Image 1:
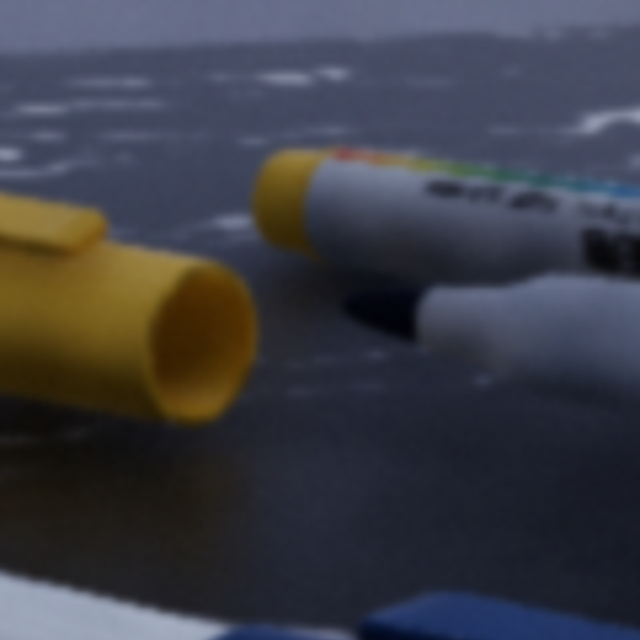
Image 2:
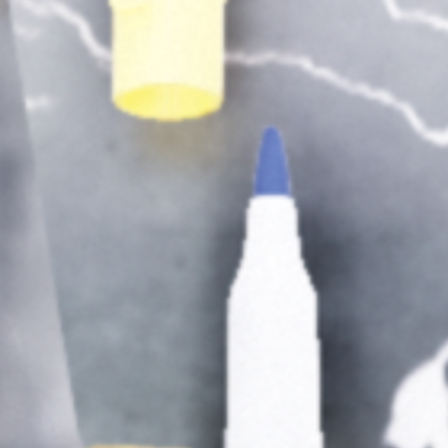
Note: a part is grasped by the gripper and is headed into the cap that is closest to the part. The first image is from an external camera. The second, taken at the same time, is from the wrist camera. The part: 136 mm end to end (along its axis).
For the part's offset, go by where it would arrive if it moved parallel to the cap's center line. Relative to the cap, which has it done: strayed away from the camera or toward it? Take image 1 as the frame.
away
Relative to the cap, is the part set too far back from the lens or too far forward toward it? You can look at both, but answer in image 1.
Too far back from the lens, 10 mm.
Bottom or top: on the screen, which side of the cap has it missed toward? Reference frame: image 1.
top
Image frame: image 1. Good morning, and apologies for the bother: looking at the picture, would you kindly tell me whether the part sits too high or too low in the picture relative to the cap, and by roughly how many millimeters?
Too high, by 4 mm
